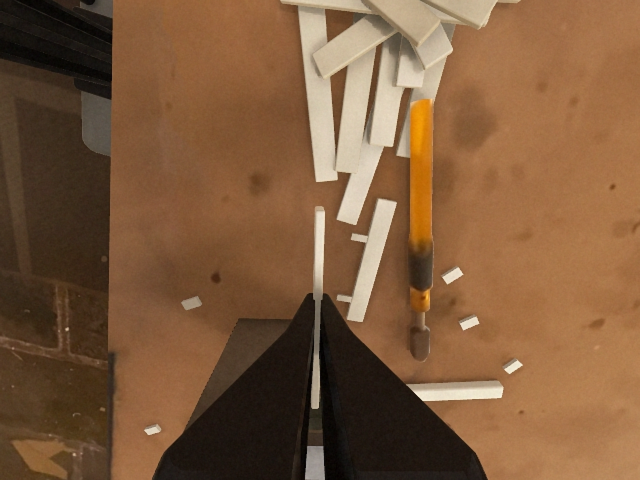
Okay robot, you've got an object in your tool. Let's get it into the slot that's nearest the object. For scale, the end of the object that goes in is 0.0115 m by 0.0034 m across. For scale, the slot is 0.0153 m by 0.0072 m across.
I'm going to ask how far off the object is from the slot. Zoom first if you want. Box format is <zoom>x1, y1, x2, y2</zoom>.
<zoom>260, 330, 390, 460</zoom>
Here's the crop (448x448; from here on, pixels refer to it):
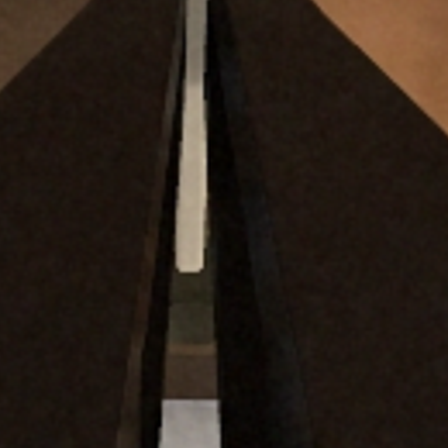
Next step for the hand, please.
Tilt the object's tail end 5° towards the camera, pivoting on its leading end. Turn it 3° clockwise, as seen from its tail end. Then push it straight in.
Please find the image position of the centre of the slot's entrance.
(191, 286)
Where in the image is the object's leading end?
(188, 235)
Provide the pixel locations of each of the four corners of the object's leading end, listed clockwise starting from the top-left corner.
(175, 200), (200, 200), (203, 274), (176, 274)
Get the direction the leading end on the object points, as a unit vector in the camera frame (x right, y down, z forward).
[-0.03, 0.96, 0.26]
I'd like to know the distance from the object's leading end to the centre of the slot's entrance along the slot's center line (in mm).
9.6
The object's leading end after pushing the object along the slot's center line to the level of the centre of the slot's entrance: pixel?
(188, 288)
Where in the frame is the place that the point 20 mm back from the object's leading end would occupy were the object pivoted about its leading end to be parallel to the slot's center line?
(189, 116)
